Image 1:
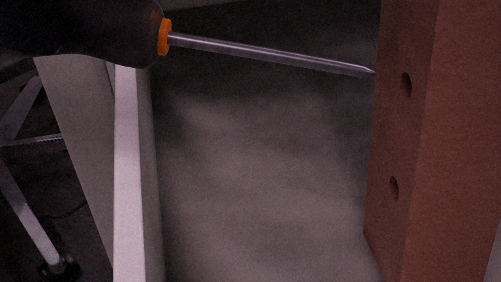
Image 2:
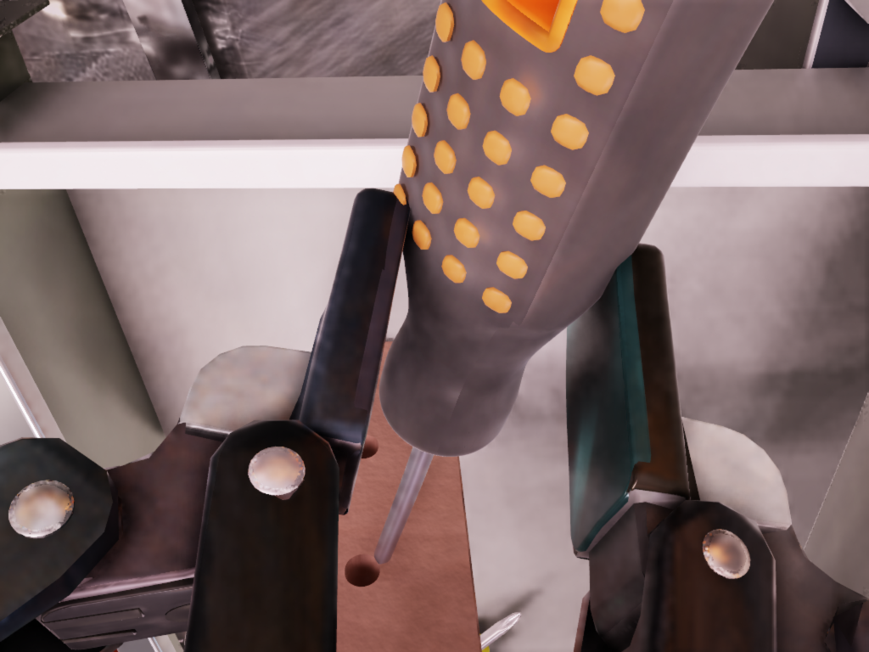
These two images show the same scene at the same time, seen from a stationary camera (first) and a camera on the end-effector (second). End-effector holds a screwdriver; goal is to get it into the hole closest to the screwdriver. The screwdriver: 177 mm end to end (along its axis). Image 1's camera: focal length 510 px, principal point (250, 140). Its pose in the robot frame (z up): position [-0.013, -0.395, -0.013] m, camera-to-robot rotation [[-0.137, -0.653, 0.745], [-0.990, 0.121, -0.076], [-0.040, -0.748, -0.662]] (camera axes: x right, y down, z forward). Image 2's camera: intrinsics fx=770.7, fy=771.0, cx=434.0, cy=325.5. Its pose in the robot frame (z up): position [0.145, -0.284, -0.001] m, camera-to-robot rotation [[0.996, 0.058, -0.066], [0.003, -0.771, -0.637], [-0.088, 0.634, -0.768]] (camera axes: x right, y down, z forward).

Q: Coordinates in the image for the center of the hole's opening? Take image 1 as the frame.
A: (405, 86)
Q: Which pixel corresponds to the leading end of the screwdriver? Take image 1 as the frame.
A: (375, 73)
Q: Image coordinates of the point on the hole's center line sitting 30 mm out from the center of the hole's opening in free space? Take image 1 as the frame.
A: (316, 97)
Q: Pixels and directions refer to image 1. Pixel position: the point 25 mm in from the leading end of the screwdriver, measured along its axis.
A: (301, 61)
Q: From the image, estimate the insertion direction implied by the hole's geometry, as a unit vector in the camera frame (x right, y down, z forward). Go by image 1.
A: [0.99, -0.12, 0.08]
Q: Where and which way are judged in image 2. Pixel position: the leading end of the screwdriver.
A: (380, 561)
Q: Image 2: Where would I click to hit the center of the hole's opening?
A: (362, 570)
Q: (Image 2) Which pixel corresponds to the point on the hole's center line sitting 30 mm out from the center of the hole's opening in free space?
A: (355, 497)
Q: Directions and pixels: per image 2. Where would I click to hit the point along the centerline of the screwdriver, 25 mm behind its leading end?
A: (396, 518)
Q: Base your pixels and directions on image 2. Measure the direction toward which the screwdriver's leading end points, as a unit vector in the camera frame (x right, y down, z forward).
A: [-0.20, 0.62, 0.76]
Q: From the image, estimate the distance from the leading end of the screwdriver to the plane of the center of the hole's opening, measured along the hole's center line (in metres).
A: 0.0089
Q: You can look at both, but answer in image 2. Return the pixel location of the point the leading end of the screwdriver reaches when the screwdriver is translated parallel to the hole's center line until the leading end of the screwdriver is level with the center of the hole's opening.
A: (381, 581)
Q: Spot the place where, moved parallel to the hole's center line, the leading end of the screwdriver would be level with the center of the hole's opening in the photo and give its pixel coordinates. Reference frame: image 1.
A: (401, 70)
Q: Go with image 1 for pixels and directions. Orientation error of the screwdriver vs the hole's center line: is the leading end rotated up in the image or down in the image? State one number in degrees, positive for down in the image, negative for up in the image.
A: +16
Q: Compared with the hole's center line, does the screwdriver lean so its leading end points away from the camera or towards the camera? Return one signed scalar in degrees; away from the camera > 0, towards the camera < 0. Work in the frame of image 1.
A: -4
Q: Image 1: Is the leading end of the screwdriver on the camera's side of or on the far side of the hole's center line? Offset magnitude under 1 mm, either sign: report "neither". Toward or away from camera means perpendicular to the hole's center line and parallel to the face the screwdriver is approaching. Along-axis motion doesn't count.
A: far side
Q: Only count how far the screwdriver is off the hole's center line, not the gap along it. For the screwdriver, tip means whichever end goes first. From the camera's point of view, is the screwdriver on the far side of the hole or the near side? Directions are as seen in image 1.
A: The far side
